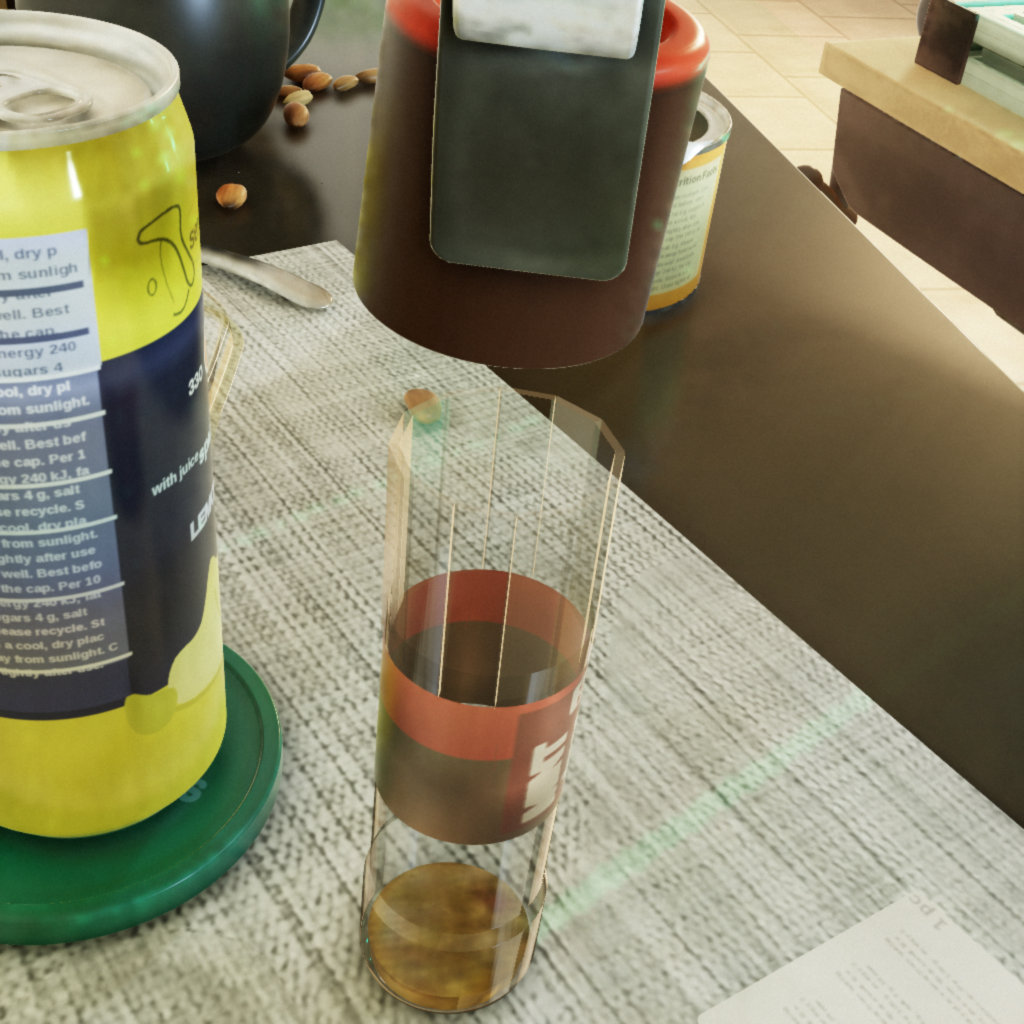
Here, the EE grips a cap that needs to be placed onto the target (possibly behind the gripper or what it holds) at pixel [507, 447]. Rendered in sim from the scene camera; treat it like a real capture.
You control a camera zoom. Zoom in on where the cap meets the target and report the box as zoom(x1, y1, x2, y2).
zoom(280, 100, 820, 640)
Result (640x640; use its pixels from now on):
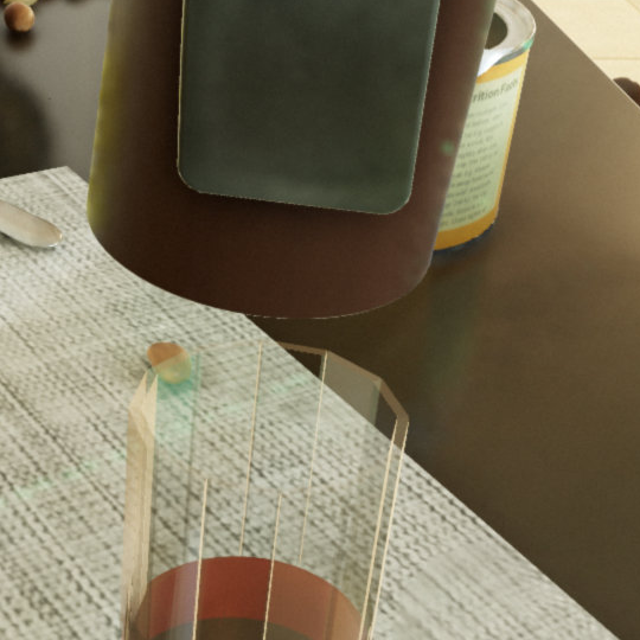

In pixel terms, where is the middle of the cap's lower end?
[260, 227]

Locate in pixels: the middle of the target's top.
[269, 412]

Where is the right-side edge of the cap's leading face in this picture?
[430, 253]

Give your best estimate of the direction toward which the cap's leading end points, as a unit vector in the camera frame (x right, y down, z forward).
[-0.15, 0.78, 0.61]

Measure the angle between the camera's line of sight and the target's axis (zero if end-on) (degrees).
56

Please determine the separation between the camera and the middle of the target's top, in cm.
18.6 cm

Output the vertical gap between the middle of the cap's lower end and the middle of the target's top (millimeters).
21.7

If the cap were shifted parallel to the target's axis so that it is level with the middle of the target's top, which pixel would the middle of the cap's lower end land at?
[245, 389]

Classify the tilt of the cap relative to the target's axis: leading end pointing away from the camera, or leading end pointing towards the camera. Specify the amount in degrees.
1 degree away

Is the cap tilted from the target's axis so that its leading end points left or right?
left

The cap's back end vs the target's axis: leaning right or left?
right

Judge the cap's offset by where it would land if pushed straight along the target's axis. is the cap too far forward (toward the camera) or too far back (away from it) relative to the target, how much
too far back, 4.3 mm

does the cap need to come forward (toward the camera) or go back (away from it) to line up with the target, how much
forward, 4.3 mm
